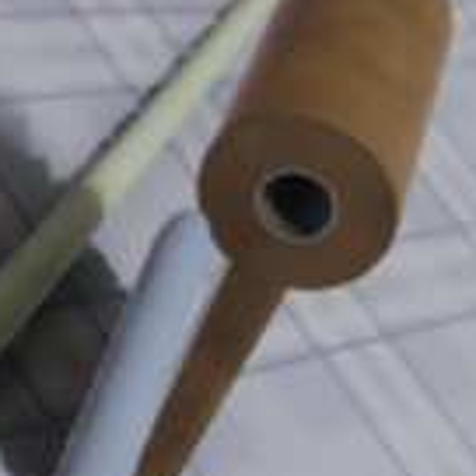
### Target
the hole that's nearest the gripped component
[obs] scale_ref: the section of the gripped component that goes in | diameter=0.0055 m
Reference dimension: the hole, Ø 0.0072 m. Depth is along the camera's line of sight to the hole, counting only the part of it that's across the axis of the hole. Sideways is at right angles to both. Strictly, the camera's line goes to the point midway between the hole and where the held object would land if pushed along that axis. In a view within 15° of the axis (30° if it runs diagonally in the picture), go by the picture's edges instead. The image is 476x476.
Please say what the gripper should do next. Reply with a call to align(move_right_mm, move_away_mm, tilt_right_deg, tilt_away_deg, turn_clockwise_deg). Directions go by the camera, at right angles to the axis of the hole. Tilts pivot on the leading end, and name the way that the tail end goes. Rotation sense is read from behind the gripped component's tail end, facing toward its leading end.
align(8.4, 0.2, -2, 0, 0)
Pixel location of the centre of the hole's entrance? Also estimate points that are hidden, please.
(296, 205)
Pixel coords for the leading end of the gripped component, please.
(194, 215)
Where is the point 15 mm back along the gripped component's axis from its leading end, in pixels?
(157, 310)
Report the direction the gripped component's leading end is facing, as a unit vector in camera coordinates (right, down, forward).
[0.16, -0.60, 0.78]
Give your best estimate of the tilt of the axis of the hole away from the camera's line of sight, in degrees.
34
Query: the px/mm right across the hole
10.5
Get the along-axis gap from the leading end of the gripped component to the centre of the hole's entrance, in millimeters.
8.3
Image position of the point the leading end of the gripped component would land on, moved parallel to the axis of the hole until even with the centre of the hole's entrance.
(215, 169)
